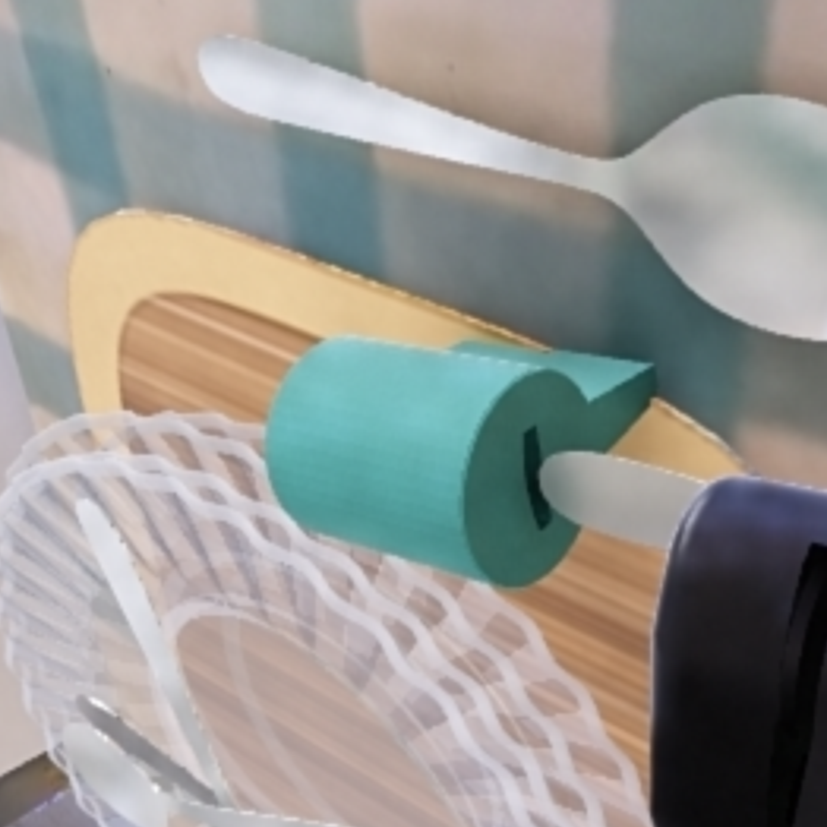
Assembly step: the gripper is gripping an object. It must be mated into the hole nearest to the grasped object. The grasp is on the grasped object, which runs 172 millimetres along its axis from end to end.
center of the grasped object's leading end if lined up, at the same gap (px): (549,484)
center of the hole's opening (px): (535,480)

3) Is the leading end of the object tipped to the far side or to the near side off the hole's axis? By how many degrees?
5.4 degrees to the near side
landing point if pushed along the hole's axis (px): (526,477)

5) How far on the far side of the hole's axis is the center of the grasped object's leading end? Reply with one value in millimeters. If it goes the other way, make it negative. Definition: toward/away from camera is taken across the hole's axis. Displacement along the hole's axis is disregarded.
-2.9
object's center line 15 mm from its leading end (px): (618,498)
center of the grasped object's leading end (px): (540,480)
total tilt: 5.4 degrees
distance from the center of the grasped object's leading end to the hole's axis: 3.0 mm
